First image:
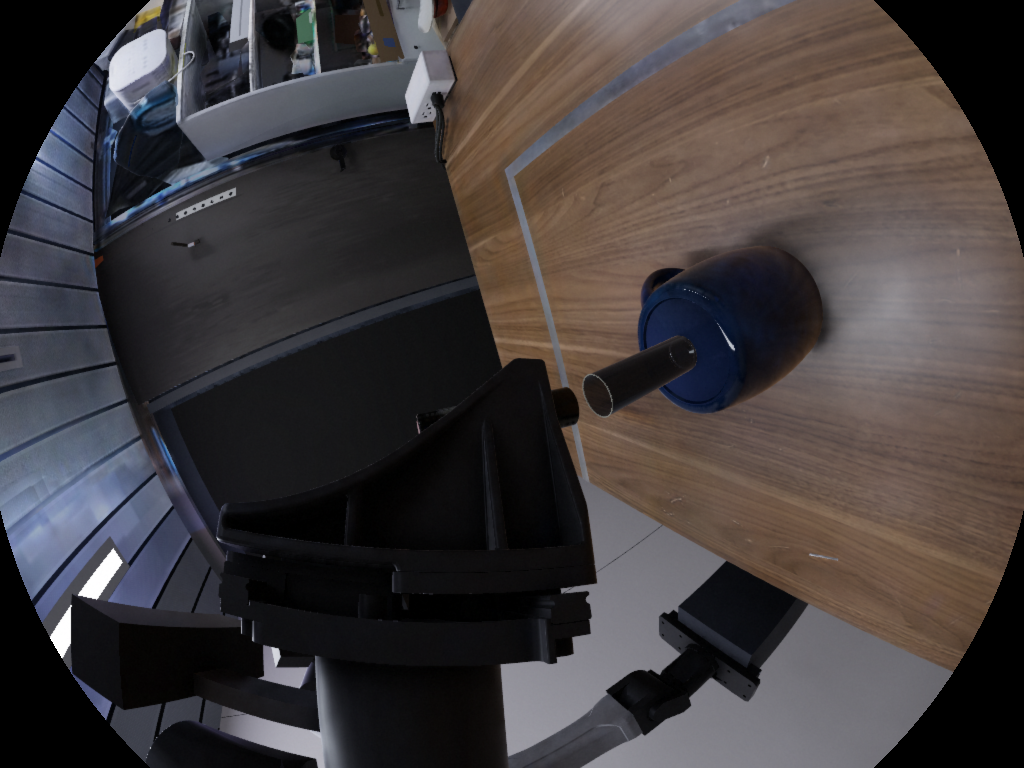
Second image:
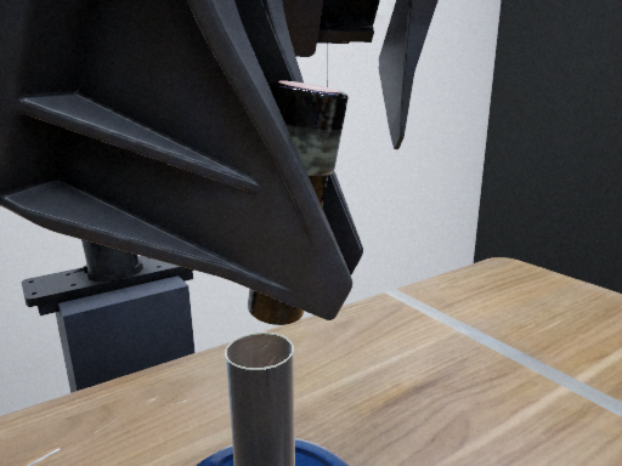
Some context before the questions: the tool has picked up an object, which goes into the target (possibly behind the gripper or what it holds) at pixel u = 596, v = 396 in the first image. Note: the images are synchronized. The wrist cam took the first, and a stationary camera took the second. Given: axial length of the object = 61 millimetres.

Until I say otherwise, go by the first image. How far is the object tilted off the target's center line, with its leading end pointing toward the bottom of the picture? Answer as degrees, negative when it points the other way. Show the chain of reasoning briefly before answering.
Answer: Leading end at [570, 405]
10 mm back along its center line: [548, 411]
If it were straight, that would be at [549, 415]
The difference has a component of 4.6 px toward the top of the picture
At about 2.53 px/mm, that's 4.6 / 2.53 = 1.8 mm
Its tail end leans asin(1.8 / 10) = 10° that way, so its leading end points toward the bottom of the picture
Final answer: 10

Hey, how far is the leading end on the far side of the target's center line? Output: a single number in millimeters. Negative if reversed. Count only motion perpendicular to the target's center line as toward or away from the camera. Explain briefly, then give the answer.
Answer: The first image: leading end at [570, 405], target at [596, 396]
The second image: leading end at [275, 309], target at [259, 349]
Let g be the gap along the axis, d the offset away from the first image's camera, and s the offset downward in the first image
s ≈ -1.1 mm
In the first image it looks 11.5 mm out along the axis: 0.85 g + 0.53 d = 11.5
In the second image it looks 5.0 mm across the axis (right is positive): 0.63 d - 0.78 s = 5.0
Solving: g = 9.4 mm, d = 6.6 mm
Final answer: 6.6
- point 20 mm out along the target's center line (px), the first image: [556, 415]
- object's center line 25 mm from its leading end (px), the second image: [287, 227]
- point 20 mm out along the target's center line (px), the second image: [256, 282]
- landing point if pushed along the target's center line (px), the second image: [276, 339]
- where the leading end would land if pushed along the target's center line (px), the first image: [588, 397]

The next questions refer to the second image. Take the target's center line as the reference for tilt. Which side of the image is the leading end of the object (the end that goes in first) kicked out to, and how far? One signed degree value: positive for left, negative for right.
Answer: 9°

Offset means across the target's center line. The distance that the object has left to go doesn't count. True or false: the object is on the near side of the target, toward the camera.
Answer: False

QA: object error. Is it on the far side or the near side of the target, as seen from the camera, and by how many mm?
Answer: Far side, 4.4 mm
